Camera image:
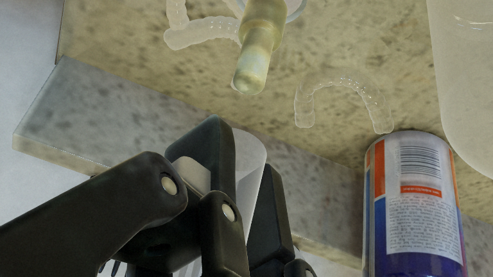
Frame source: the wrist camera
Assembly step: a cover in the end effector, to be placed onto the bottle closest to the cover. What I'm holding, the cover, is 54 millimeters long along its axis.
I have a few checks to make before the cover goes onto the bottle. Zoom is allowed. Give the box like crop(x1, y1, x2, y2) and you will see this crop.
crop(110, 0, 320, 210)
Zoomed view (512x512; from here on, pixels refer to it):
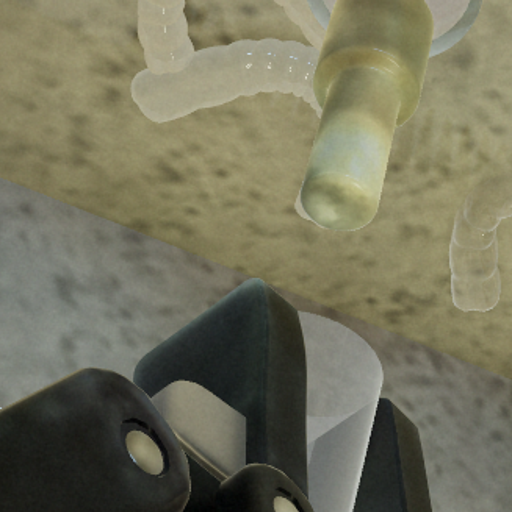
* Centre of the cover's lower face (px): (302, 365)
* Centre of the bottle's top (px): (337, 205)
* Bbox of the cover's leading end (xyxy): [224, 310, 383, 416]
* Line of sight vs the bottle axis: 43°
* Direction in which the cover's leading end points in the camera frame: [0.18, -0.74, 0.65]
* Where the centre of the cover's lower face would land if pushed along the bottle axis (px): (345, 186)
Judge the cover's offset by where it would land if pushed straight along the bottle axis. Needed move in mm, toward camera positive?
-4.3 mm
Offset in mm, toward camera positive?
4.3 mm
